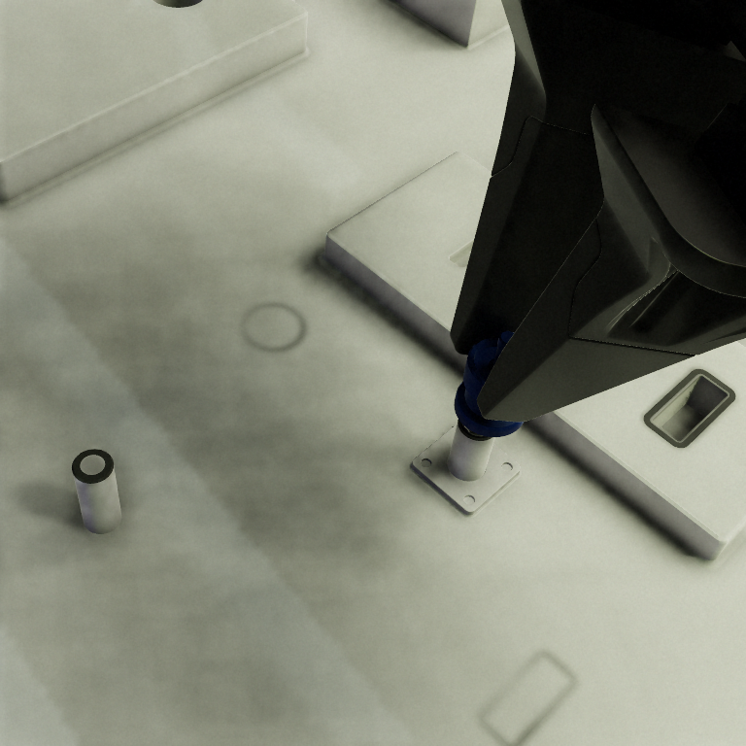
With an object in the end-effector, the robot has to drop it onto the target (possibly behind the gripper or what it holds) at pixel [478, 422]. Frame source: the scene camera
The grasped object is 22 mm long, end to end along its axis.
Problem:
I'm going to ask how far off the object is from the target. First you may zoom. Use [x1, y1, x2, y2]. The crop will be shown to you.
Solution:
[410, 330, 600, 520]
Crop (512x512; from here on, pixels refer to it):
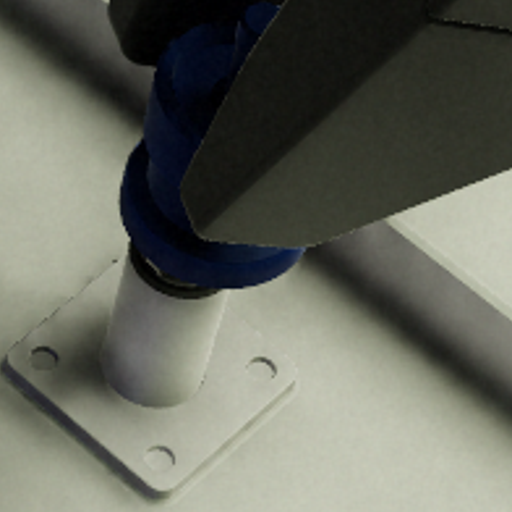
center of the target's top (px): [184, 249]
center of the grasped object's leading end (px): [214, 214]
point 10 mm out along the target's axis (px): [207, 168]
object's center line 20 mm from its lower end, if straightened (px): [264, 38]
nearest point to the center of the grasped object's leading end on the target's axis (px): [198, 200]

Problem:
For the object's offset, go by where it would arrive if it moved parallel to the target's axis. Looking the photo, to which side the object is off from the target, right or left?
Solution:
Right

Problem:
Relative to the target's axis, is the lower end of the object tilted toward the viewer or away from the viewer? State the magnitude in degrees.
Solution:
0°
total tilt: 1°
